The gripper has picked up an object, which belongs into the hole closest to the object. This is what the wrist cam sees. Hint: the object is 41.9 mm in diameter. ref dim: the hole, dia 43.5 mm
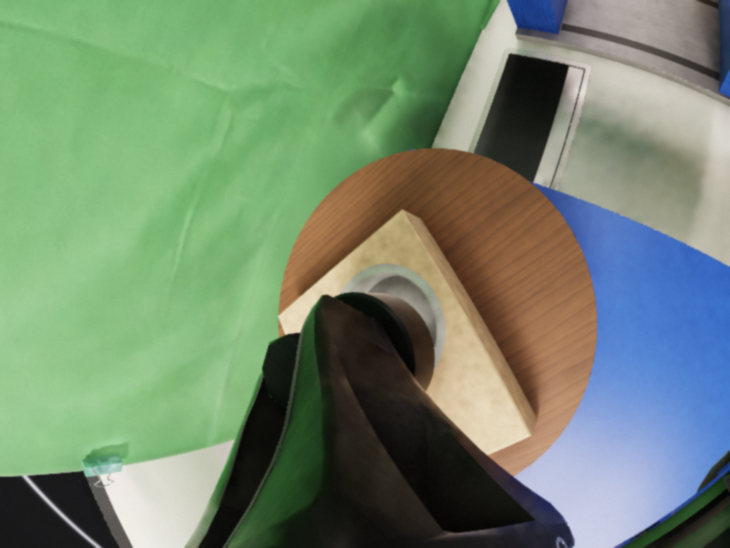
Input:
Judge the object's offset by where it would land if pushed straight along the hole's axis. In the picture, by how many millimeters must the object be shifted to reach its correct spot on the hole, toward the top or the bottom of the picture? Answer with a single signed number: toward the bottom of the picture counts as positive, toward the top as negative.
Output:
-8 mm

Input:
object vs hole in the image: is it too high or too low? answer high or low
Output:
low

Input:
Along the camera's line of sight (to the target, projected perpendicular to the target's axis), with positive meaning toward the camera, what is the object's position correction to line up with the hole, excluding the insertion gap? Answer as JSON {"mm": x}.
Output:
{"mm": -4}

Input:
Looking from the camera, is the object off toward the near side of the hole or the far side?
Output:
Near side
